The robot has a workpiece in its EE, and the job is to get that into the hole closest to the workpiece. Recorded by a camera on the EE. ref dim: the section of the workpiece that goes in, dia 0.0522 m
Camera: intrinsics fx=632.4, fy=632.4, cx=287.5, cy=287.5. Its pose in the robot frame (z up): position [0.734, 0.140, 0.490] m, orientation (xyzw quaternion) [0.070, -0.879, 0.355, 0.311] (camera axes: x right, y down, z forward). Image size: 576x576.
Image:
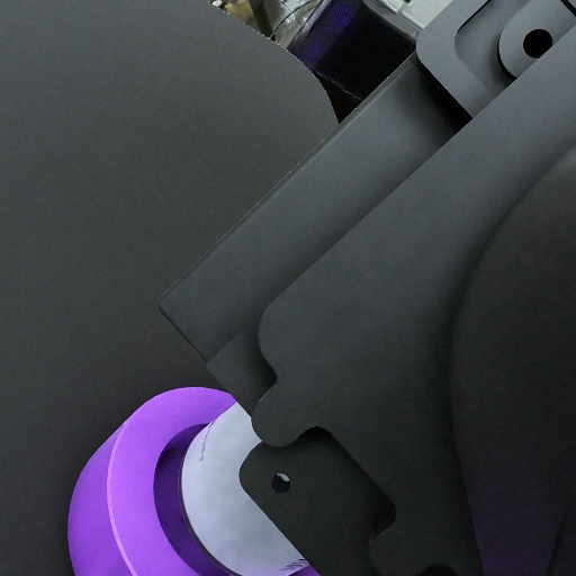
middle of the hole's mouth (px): [228, 499]
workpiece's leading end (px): [246, 499]
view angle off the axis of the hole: 41°
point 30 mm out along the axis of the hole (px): [283, 459]
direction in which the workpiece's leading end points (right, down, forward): [-0.61, 0.57, 0.55]
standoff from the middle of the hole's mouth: 3 mm
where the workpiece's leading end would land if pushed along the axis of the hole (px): [240, 502]
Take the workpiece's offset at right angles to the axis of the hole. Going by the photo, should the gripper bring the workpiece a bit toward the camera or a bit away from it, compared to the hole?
A bit toward the camera, 4 mm.
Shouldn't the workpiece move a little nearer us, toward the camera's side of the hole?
Yes
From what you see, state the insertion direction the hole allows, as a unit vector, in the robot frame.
[0.00, 0.00, -1.00]
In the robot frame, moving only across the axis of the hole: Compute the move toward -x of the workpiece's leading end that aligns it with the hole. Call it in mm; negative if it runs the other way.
-5
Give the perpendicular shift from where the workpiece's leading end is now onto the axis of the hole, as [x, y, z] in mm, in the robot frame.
[4.8, -0.3, 0.0]
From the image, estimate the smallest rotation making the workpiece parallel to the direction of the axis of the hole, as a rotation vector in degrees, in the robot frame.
[0, 1, 0]
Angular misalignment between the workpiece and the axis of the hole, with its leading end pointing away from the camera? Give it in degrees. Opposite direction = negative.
-1
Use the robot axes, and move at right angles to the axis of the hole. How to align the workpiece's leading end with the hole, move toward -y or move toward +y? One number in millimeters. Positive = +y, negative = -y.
0
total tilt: 1°
